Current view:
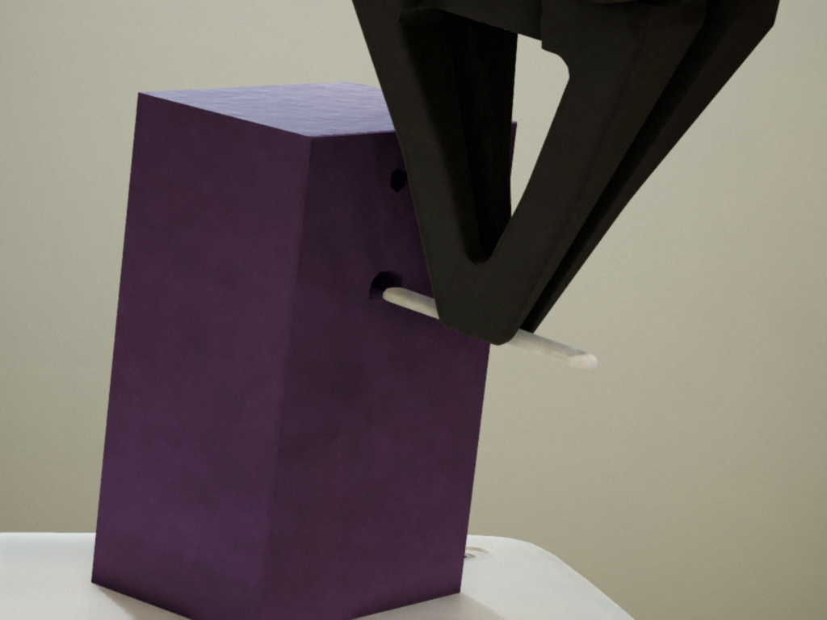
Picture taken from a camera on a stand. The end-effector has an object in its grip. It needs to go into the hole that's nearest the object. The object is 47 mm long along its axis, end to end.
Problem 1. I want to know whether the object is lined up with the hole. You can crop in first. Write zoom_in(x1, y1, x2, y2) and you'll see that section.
zoom_in(300, 230, 460, 390)
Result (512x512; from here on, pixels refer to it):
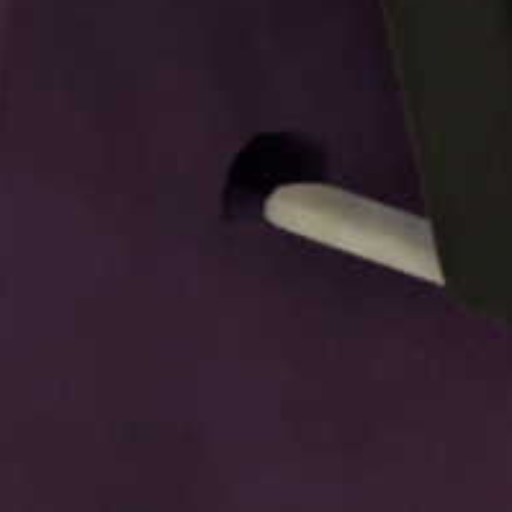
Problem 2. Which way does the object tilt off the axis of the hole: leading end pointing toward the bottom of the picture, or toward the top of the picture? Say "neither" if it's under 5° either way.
neither
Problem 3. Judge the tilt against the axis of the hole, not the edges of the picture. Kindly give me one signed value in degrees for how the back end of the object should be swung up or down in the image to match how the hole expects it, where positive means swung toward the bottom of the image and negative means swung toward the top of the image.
-3°
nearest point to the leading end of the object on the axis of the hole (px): [324, 188]
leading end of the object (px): [275, 192]
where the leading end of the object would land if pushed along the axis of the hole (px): [228, 178]
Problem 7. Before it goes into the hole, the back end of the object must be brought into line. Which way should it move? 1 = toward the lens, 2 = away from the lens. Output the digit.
1
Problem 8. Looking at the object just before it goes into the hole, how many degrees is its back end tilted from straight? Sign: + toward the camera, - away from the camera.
-9°
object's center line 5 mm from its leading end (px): [344, 216]
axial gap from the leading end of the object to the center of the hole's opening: 3.8 mm
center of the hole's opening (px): [277, 174]
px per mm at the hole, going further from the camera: 10.6
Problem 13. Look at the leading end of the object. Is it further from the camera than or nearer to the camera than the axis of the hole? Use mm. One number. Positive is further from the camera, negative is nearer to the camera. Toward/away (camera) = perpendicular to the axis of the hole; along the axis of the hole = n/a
-4.3
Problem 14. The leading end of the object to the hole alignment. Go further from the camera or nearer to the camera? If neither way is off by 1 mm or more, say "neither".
further
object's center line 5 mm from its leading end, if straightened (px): [338, 211]
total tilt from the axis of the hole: 9°
